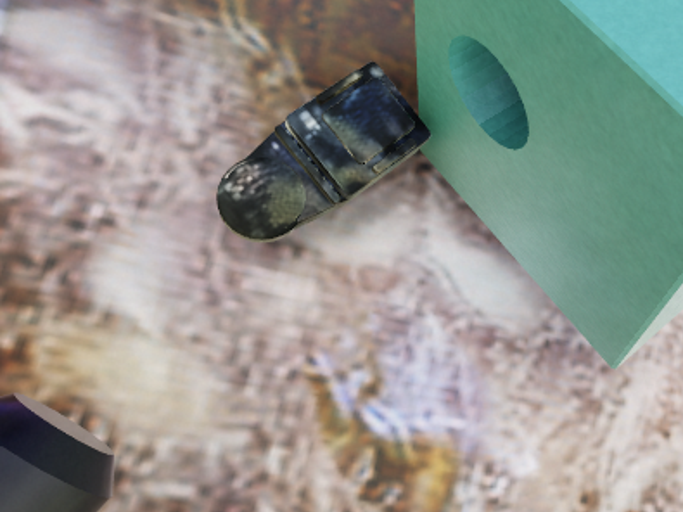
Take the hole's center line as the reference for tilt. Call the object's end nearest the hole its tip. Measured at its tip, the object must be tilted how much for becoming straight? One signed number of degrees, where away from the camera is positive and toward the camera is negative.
-7°
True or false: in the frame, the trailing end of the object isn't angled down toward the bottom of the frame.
False
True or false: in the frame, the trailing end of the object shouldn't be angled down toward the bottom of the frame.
True
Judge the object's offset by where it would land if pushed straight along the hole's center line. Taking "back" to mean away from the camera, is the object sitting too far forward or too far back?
too far forward
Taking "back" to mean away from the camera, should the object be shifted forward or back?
back
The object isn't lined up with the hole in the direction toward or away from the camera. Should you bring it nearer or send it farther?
Farther
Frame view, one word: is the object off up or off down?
down
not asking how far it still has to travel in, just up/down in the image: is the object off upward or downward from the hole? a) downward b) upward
a
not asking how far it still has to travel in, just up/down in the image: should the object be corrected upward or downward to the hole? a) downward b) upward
b
